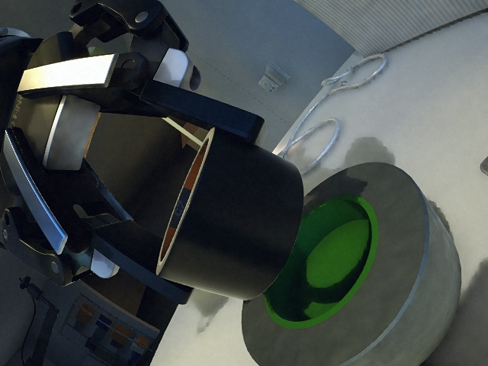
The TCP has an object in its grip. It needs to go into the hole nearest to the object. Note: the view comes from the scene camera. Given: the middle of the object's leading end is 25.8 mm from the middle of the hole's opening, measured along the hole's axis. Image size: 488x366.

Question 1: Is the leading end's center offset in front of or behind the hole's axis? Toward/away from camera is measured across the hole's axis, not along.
in front
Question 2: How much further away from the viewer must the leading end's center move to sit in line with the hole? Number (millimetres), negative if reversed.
3.2
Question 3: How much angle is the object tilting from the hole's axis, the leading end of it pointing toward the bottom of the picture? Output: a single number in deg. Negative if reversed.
-13
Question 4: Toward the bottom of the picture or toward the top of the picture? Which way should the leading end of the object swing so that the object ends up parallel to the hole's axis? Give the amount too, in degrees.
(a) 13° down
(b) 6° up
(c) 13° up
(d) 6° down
a
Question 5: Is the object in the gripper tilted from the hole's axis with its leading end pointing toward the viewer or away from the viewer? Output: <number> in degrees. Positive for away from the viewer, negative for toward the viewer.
4
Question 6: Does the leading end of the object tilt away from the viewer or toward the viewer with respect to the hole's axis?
away
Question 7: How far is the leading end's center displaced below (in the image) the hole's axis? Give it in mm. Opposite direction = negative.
2.7
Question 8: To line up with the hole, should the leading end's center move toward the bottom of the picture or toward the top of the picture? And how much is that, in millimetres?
2.7 mm up
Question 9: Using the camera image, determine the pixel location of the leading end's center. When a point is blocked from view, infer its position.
[258, 228]
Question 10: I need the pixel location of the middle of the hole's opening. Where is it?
[313, 256]
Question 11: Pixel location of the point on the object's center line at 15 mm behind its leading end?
[214, 212]
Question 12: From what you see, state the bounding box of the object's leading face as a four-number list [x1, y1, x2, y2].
[227, 161, 304, 300]
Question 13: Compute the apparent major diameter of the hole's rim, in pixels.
138
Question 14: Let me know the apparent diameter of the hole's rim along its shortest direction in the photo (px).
80
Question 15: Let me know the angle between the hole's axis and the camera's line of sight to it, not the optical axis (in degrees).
55
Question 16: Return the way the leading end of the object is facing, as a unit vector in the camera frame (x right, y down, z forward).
[0.88, 0.38, 0.28]
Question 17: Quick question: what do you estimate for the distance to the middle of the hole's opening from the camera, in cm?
9.0 cm
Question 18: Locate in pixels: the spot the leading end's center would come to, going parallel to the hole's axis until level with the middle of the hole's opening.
[313, 265]
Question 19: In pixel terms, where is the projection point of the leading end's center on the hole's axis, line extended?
[260, 219]
